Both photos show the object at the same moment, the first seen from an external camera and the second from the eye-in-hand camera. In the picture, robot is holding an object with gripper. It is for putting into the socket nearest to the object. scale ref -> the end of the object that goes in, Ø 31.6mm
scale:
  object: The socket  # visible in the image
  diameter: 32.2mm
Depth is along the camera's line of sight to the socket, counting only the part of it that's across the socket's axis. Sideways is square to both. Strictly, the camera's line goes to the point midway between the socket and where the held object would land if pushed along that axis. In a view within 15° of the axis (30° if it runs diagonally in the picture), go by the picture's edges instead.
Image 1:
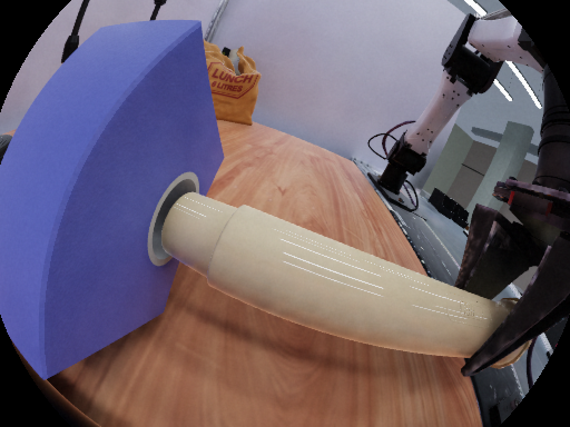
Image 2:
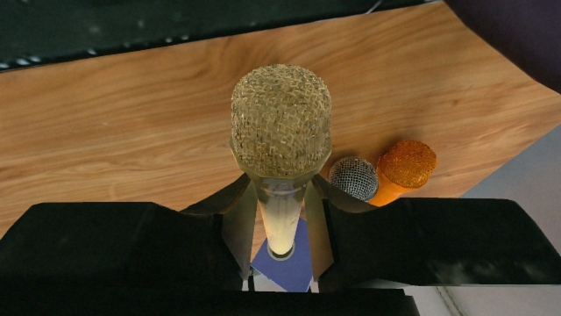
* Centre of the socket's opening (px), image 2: (280,245)
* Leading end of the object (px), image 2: (280,244)
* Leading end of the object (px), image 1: (180,222)
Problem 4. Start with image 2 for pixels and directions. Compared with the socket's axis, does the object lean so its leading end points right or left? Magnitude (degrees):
Left, 5.6°
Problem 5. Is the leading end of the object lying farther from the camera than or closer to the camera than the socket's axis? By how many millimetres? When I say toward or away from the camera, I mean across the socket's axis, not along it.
Farther, 0.4 mm
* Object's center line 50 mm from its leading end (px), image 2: (280,232)
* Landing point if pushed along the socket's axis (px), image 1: (176,220)
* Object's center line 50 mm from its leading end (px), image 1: (304,277)
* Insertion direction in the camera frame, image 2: [0.11, 0.61, 0.78]
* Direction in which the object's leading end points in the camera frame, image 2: [0.00, 0.62, 0.79]
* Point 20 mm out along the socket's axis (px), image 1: (223,239)
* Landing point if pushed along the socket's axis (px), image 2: (280,244)
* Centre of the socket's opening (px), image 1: (176,219)
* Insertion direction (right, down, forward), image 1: [-0.93, -0.35, -0.08]
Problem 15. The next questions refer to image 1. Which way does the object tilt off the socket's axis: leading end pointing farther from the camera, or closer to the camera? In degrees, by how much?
Farther, 5.4°
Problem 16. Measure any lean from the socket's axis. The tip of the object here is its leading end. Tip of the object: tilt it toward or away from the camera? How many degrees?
Toward, 5.4°
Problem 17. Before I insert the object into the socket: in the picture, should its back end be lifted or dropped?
Lifted
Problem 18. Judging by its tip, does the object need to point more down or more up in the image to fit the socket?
down
